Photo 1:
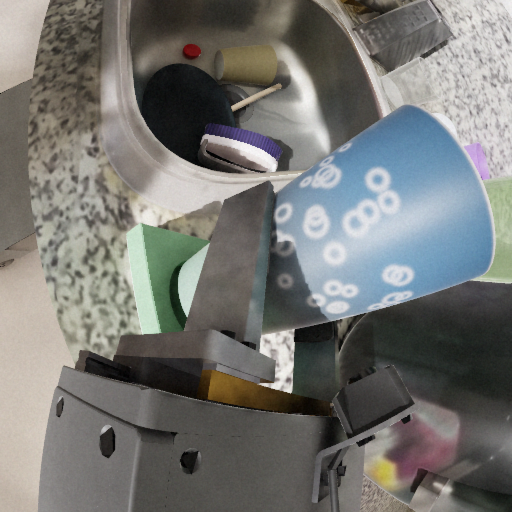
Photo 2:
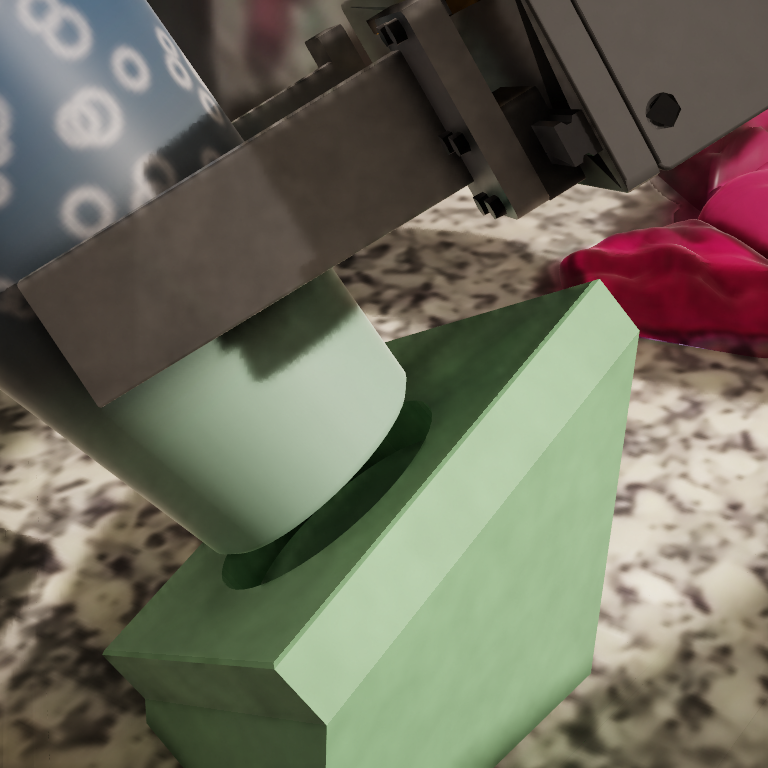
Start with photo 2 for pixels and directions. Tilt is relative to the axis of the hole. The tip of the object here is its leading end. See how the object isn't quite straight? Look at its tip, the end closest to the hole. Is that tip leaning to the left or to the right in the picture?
Right
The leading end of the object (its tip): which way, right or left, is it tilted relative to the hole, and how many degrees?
Right, 3°
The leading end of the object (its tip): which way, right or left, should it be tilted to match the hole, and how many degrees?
Left, 3°
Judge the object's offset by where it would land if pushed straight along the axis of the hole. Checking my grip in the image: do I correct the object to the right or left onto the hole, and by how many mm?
Left, 2 mm
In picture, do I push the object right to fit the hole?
No
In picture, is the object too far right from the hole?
Yes
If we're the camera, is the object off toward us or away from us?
toward us
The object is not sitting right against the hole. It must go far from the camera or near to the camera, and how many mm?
Far from the camera, by 3 mm.
